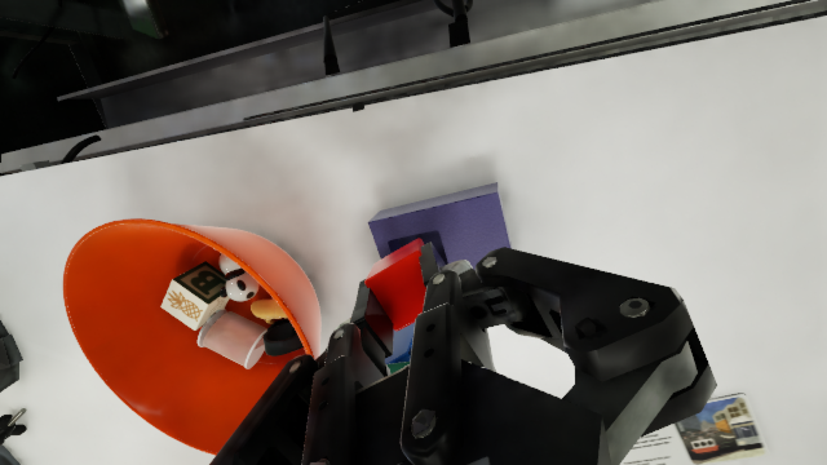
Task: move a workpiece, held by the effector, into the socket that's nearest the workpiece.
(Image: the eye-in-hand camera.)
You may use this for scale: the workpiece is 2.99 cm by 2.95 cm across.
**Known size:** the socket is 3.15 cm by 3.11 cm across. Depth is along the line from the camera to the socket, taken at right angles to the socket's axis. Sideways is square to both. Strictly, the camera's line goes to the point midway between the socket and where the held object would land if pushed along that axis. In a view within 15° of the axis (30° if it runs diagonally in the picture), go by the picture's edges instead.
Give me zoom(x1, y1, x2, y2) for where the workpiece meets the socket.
zoom(350, 220, 490, 360)
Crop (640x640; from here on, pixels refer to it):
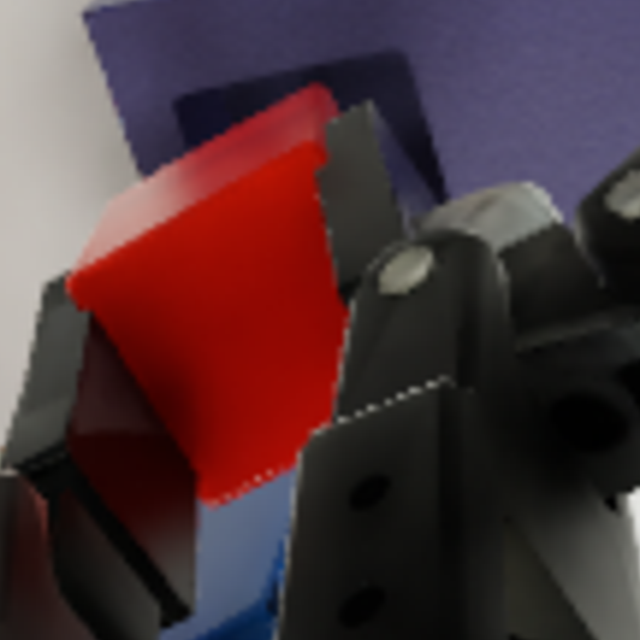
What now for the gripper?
Swing the workpiece's rear end 5° left and 13° away from the camera, pivoting on its leading end. Turn it 15° clockwise, as seen from its rear end. Move the workpiece 1.5 mm right and 1.0 mm towards the camera. Then guide it straight in.
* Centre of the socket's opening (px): (319, 182)
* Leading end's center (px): (275, 243)
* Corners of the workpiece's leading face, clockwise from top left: (102, 200), (320, 76), (447, 286), (231, 403)
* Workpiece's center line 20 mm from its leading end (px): (264, 301)
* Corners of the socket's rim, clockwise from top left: (168, 95), (404, 46), (470, 268), (241, 306)
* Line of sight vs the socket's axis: 28°
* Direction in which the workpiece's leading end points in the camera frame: [0.04, -0.19, 0.98]
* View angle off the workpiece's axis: 18°
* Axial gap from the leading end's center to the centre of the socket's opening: 16.9 mm
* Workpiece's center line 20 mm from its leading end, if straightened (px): (231, 330)
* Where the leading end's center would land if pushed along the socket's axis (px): (305, 183)
